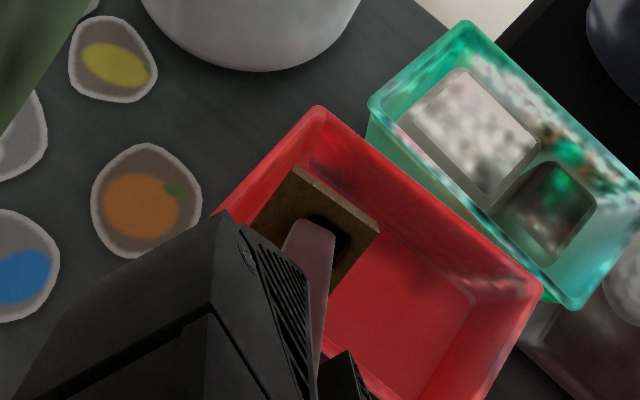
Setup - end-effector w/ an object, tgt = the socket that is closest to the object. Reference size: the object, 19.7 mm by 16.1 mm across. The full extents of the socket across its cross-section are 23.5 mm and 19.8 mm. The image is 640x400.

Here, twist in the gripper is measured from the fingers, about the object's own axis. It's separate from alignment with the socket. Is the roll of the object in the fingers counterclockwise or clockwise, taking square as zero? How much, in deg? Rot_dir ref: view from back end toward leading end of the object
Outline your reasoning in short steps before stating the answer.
Across its leading end, its midline runs from [290, 230] to [330, 251]
Square in the fingers, that would run from [299, 221] to [321, 260]
So it's rolled about 35° counterclockwise
=> 35° counterclockwise
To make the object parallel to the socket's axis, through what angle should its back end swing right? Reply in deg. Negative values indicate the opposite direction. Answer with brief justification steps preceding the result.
Leading end at [310, 241]
30 mm back along its center line: [303, 264]
If it were straight, that would be at [306, 265]
The difference has a component of 3.3 px left
At about 2.65 px/mm, that's 3.3 / 2.65 = 1.2 mm
Its back end leans asin(1.2 / 30) = 2° that way, so its leading end points right
=> 2
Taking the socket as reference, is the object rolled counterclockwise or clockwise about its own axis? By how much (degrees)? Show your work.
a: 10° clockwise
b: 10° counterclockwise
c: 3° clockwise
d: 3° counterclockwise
Across its leading end, its midline runs from [290, 230] to [330, 251]
Matched to the socket, that would run from [292, 227] to [328, 254]
So it's rolled about 10° counterclockwise
=> b
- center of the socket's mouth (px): [322, 242]
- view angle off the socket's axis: 18°
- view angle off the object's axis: 18°
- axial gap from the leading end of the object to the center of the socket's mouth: 0.5 mm
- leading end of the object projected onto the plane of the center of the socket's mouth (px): [310, 240]
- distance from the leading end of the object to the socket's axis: 5.2 mm
